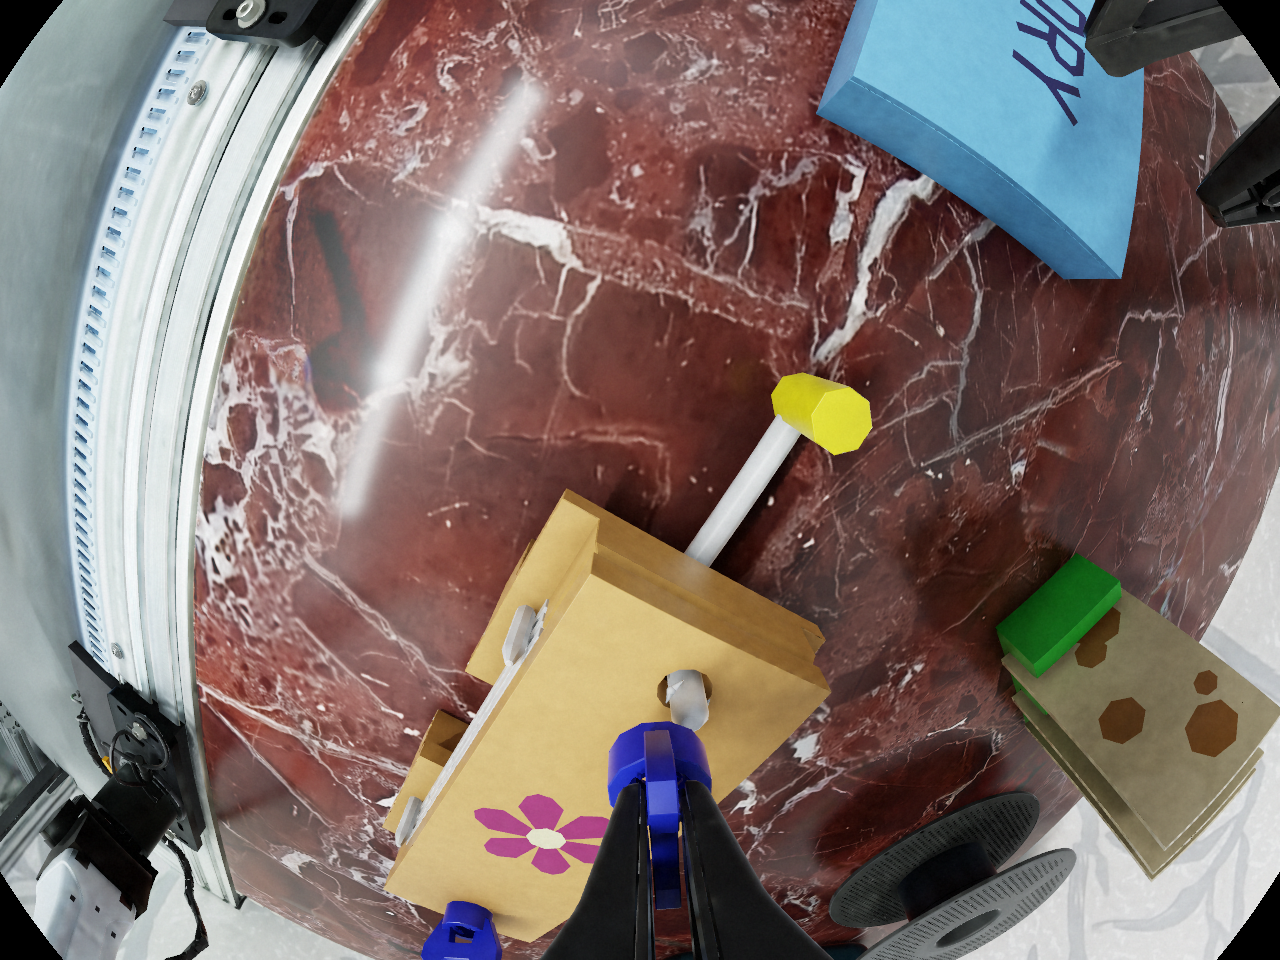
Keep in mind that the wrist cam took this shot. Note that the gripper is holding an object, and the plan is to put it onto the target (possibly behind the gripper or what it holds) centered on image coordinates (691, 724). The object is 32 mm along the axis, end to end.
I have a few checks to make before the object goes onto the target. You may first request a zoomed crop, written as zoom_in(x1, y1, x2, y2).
zoom_in(560, 640, 780, 860)
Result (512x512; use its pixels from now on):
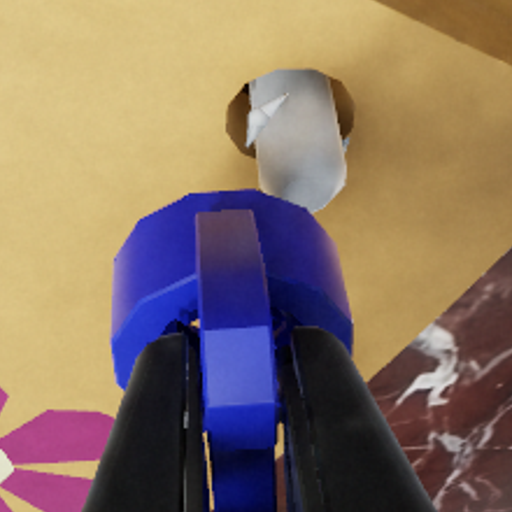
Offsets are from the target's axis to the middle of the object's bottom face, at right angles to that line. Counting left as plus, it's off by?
8.6 mm
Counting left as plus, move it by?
-8.6 mm
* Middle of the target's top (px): (305, 197)
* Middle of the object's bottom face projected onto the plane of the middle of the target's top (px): (221, 200)
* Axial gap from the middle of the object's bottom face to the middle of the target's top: 1.01 cm
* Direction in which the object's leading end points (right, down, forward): [-0.02, -0.18, 0.98]
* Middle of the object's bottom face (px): (226, 271)
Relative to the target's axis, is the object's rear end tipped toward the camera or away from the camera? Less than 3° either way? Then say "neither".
Toward
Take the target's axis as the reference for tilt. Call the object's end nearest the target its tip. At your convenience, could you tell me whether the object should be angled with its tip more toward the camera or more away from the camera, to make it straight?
Toward
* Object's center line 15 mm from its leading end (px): (235, 379)
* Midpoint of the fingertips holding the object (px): (235, 381)
